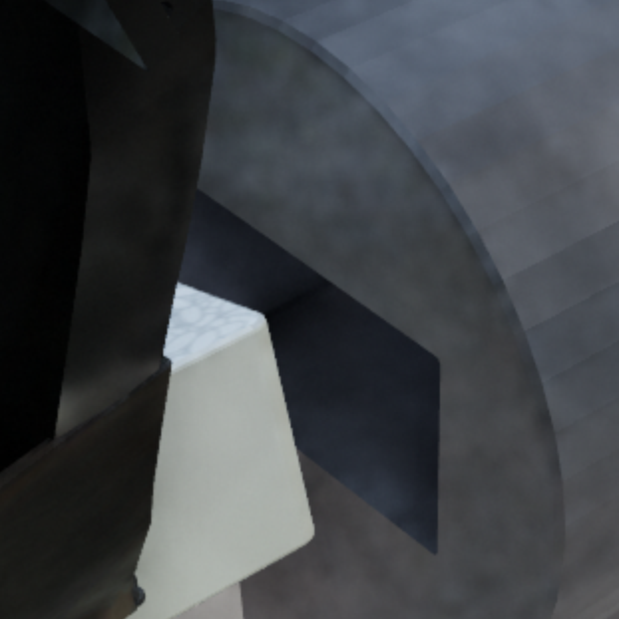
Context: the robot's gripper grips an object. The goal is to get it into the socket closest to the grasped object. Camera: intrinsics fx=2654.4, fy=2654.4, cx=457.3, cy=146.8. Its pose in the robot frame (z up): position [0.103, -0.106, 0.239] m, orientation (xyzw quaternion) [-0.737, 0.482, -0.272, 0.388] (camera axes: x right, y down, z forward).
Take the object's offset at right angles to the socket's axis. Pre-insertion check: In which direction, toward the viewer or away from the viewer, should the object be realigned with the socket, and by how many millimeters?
Toward the viewer, 2.7 mm
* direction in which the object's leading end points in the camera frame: [0.75, -0.36, 0.56]
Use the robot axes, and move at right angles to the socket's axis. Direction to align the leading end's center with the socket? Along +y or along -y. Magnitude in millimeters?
3.9 mm -y
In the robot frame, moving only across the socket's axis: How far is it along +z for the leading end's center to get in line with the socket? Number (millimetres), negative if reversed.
-0.6
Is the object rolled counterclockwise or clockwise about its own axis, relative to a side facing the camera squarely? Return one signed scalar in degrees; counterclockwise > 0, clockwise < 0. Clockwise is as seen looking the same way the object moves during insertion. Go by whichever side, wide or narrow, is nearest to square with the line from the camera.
-27
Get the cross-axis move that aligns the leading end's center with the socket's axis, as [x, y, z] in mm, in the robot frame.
[-1.9, -3.9, -0.6]
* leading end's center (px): (180, 375)
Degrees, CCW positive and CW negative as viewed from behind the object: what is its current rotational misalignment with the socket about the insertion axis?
16°
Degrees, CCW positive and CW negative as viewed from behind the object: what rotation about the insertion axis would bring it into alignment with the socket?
-16°
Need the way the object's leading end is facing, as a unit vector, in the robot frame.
[0.90, -0.43, 0.01]
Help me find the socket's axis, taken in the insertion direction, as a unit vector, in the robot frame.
[0.90, -0.43, 0.00]
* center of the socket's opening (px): (300, 358)
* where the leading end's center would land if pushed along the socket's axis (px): (270, 330)
